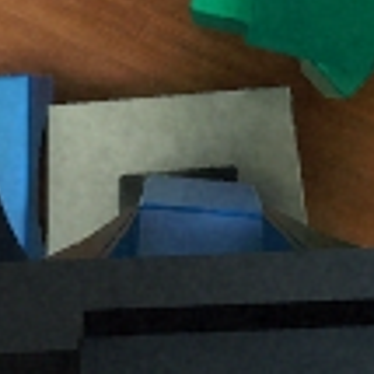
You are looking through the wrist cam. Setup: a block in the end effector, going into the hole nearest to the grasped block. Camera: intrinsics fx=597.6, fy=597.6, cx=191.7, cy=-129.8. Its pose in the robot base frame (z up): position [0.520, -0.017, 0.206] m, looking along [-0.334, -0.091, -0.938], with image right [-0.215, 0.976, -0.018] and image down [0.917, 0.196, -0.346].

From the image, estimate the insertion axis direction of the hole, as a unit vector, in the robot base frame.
[0.00, 0.00, -1.00]

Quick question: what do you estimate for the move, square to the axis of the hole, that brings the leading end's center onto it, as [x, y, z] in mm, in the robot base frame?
[1.4, -3.6, 0.0]

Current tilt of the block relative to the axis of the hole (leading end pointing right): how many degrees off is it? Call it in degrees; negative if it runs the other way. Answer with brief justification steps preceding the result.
Leading end at (196, 238)
10 mm back along its center line: (196, 252)
If it were straight, that would be at (195, 248)
The difference has a component of 1.1 px right
At about 4.1 px/mm, that's 1.1 / 4.1 = 0.3 mm
Its rear end leans asin(0.3 / 10) = 2° that way, so its leading end points left
Answer: -2

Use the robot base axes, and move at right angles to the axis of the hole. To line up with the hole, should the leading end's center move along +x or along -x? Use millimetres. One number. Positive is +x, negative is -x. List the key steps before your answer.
Move right ≈ -3.9 mm, along [-0.22, 0.98, 0.00]
Move down in the image ≈ 0.6 mm, along [0.98, 0.22, 0.00]
x: -3.9 × -0.22 + 0.6 × 0.98 = 1.4 mm
Answer: 1.4

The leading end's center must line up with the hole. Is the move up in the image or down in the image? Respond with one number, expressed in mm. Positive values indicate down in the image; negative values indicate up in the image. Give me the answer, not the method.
0.6

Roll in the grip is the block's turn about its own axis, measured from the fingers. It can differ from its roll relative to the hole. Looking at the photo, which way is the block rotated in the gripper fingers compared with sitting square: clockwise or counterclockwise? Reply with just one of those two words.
clockwise

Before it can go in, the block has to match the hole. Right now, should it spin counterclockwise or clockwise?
counterclockwise

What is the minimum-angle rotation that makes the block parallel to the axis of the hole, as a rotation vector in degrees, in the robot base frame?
[3, -4, 0]

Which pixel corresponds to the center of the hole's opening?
(181, 238)

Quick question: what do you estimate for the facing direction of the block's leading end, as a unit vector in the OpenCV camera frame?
[-0.01, 0.27, 0.96]

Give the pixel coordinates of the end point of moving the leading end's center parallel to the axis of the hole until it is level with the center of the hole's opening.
(196, 236)

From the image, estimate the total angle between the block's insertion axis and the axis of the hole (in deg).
5
